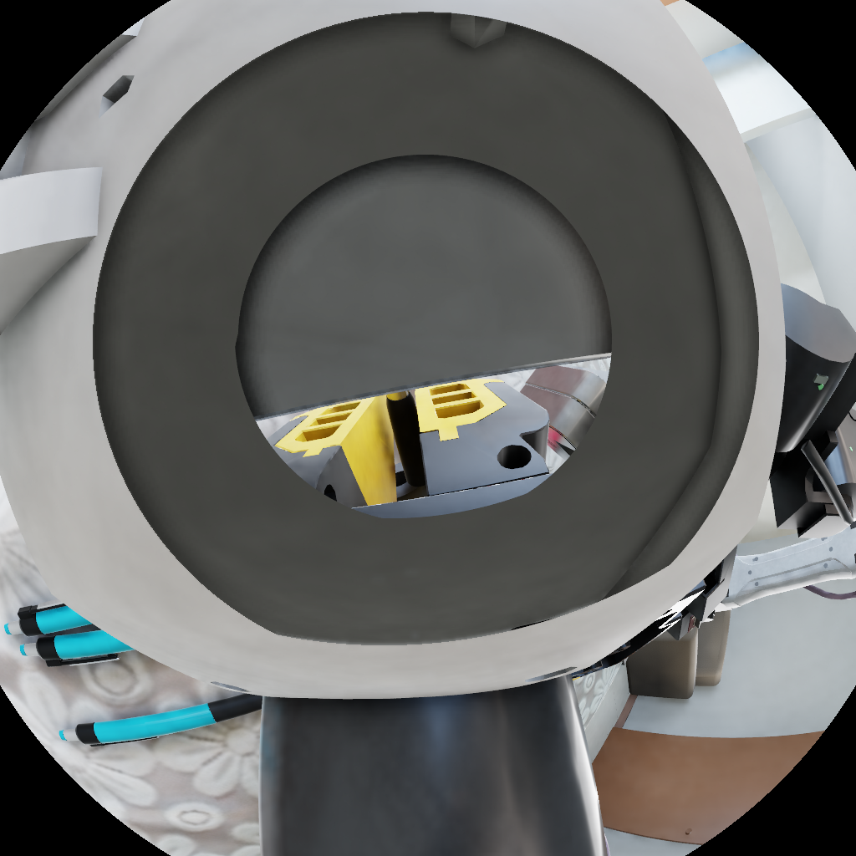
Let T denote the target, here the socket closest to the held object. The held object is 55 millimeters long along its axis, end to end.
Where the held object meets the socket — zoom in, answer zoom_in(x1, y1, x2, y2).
zoom_in(330, 370, 470, 510)
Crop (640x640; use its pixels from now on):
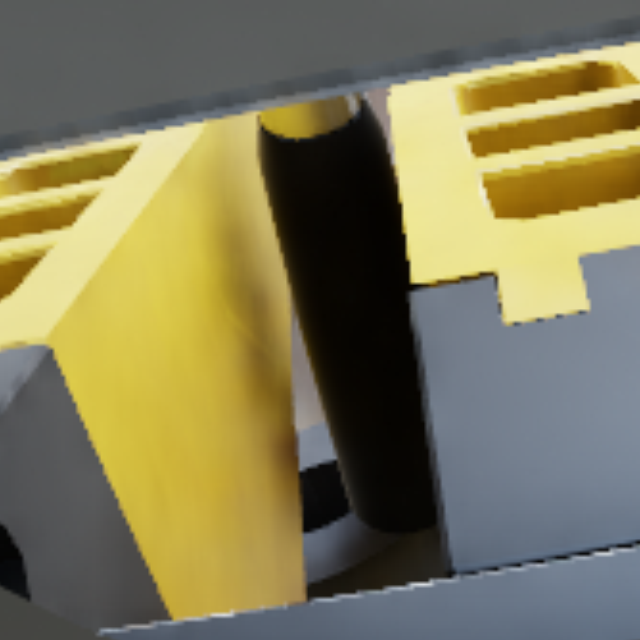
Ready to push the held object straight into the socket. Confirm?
No. Swing the held object's back end 6° left and 18° away from the camera, pivoting on its leading end. Shift the held object 8 mm left and 9 mm away from the camera. Then push it straight in.
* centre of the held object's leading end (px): (406, 487)
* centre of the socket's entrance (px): (314, 497)
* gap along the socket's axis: 2 mm
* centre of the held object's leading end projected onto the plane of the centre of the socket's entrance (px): (415, 507)
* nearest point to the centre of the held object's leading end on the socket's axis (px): (305, 478)
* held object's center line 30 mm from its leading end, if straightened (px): (272, 180)
